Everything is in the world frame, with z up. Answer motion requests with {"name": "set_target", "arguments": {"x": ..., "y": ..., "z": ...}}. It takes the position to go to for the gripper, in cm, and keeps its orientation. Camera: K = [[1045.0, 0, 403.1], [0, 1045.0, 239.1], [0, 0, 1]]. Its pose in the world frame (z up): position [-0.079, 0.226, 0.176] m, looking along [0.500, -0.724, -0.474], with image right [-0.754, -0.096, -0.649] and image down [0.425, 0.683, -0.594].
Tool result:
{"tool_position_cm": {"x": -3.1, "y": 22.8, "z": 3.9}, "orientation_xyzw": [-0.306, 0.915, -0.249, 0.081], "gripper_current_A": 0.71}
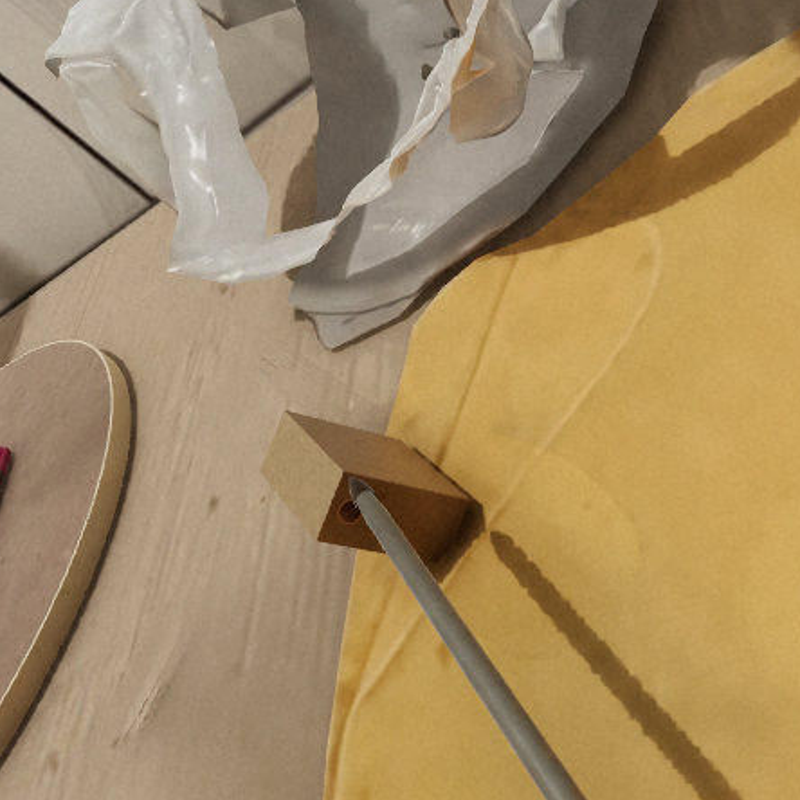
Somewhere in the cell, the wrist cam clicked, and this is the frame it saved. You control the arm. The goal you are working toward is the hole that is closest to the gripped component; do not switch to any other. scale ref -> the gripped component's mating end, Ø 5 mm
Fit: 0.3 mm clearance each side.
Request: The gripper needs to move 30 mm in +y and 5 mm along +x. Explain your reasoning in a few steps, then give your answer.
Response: Now at {"x": -3.1, "y": 22.8, "z": 3.9}
Move by {"x": 0.5, "y": 3.0, "z": 0.0}
x: -3.1 + 0.5 = -2.6
y: 22.8 + 3.0 = 25.8
z: 3.9 + 0.0 = 3.9
Final answer: {"name": "set_target", "arguments": {"x": -2.6, "y": 25.8, "z": 3.9}}
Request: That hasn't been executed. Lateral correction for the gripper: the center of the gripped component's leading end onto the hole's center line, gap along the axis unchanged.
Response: {"name": "set_target", "arguments": {"x": -2.6, "y": 23.2, "z": 3.2}}
